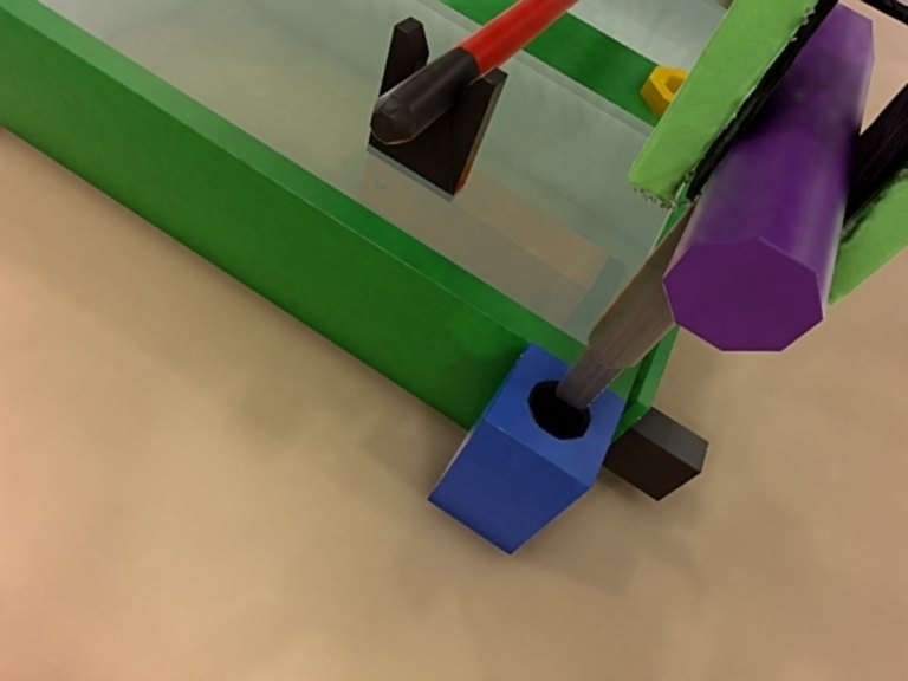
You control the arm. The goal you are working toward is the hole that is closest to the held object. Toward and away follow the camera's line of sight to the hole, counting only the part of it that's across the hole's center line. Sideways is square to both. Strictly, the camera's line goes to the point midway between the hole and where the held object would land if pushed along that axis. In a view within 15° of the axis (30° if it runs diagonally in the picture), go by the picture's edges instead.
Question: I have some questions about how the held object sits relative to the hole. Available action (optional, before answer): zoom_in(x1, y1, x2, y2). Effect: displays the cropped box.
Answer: zoom_in(480, 300, 670, 490)
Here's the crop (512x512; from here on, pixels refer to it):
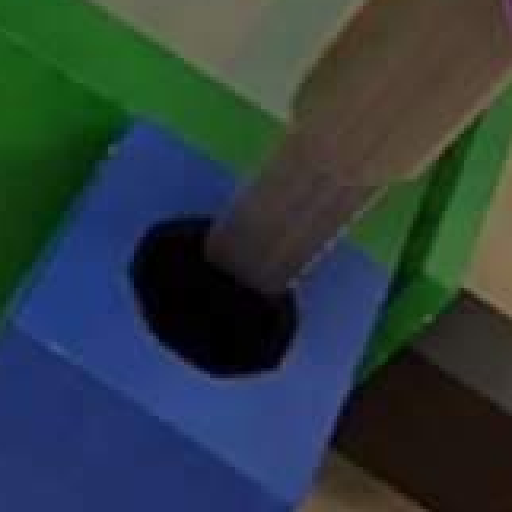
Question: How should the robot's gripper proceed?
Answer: Tilt the held object's upper end 4 degrees farther from the camera, pivoting on its lower end. Shift the held object 4.4 mm closer to the camera. Then slide it straight in.
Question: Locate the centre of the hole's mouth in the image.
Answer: (214, 294)
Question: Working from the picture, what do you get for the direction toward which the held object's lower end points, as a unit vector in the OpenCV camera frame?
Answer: [-0.25, 0.53, 0.81]
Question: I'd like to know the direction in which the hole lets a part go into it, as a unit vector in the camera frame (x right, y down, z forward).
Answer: [-0.29, 0.57, 0.77]
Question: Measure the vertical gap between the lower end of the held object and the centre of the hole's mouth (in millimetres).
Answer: 1.8 mm
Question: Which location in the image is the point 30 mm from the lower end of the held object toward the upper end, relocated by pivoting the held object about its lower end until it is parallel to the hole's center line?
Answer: (424, 46)
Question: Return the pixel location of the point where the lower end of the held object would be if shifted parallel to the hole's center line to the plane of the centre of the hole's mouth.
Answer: (236, 263)
